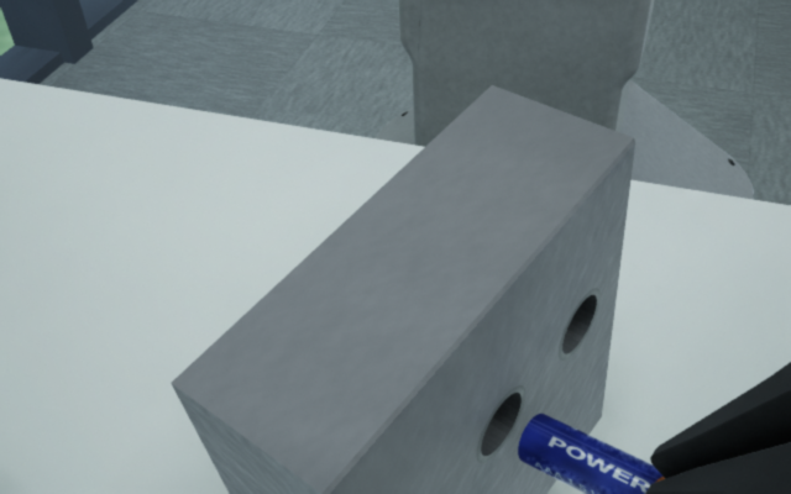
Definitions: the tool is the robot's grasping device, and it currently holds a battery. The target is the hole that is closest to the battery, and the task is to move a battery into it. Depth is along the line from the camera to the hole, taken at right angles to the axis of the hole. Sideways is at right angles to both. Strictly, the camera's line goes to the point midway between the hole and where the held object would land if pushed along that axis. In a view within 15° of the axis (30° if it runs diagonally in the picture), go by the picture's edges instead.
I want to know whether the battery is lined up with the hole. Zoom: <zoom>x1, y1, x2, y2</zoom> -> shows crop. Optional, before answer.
<zoom>450, 264, 680, 494</zoom>
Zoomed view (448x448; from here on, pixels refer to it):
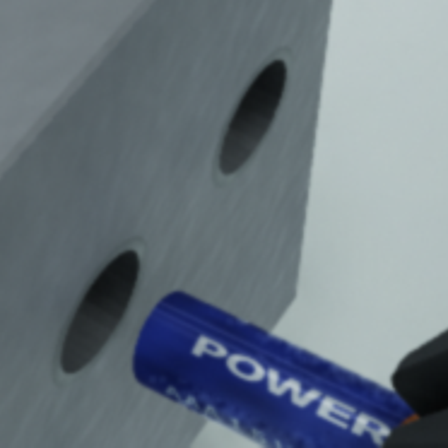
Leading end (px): (156, 335)
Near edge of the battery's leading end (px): (135, 323)
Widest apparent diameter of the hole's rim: 140 px
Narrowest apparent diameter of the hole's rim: 43 px
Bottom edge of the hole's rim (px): (66, 373)
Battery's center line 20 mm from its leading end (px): (330, 420)
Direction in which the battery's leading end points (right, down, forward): [-0.73, -0.27, 0.63]
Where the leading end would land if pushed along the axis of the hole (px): (96, 299)
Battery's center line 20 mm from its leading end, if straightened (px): (332, 440)
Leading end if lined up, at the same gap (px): (159, 347)
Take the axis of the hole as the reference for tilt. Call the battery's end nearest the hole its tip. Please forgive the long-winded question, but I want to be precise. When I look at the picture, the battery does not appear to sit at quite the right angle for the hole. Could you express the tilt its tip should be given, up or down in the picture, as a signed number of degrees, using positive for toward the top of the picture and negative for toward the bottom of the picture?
+4°
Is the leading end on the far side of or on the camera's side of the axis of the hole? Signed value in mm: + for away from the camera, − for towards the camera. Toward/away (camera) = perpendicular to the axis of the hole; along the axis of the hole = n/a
-3.4
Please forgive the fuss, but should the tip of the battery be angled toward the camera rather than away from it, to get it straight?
Yes
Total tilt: 11 deg
